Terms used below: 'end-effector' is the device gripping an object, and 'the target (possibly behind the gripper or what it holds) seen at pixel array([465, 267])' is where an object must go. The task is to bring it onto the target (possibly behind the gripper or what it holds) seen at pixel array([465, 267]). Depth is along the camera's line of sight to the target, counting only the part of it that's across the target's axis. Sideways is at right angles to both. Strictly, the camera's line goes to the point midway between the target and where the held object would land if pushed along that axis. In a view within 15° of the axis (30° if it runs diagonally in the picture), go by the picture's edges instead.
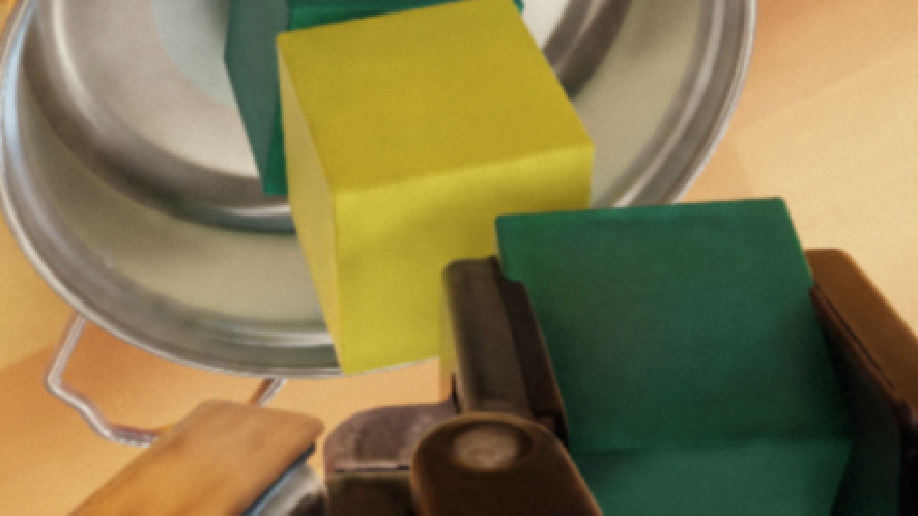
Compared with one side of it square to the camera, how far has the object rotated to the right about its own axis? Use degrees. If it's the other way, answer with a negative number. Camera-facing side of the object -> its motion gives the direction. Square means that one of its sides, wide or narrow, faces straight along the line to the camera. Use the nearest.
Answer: 13
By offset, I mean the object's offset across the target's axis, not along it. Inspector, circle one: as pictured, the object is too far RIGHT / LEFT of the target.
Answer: Right
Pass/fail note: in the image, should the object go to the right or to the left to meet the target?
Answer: To the left
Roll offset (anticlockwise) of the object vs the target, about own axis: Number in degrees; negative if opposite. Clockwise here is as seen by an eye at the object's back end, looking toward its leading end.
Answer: 0
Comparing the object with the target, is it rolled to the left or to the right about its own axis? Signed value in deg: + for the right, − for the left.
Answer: 0
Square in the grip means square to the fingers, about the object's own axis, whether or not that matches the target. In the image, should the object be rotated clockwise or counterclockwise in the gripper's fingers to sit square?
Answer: clockwise
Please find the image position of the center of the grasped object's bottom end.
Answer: (627, 299)
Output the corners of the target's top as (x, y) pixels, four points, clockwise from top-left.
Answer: (331, 195), (598, 144), (583, 330), (342, 380)
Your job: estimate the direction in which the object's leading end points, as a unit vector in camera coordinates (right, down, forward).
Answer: [-0.04, -0.65, 0.76]
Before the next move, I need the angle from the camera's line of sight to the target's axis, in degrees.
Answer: 48°
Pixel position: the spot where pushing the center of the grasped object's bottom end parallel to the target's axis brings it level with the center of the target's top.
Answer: (587, 221)
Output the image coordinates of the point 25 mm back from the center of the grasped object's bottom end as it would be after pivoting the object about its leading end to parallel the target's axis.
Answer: (726, 488)
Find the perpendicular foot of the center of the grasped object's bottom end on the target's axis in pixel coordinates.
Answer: (499, 347)
